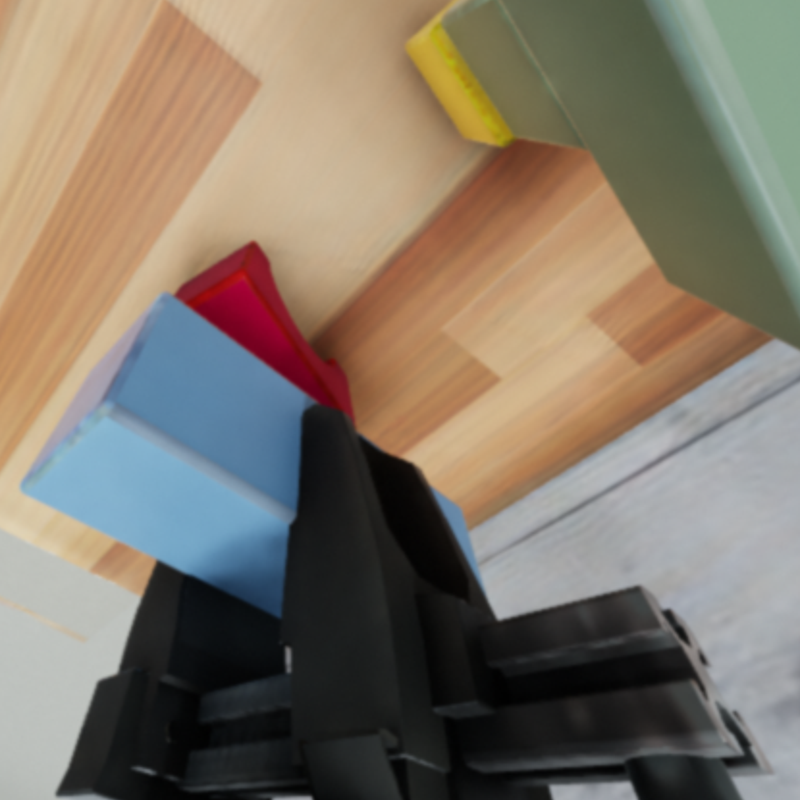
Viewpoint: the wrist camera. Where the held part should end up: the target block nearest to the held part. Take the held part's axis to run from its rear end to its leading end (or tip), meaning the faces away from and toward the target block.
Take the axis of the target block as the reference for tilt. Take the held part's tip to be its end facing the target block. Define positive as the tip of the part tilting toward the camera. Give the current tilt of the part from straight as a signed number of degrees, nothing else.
9
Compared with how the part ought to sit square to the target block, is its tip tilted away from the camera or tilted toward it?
Toward it
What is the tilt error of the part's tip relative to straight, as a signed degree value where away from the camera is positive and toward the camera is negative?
-9°
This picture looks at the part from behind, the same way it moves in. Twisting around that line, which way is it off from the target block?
Counterclockwise.
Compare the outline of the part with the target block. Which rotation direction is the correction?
Clockwise
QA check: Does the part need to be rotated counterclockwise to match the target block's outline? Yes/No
No
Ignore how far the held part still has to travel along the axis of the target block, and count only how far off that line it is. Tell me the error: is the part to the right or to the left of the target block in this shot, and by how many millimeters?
To the right, 9.3 millimeters
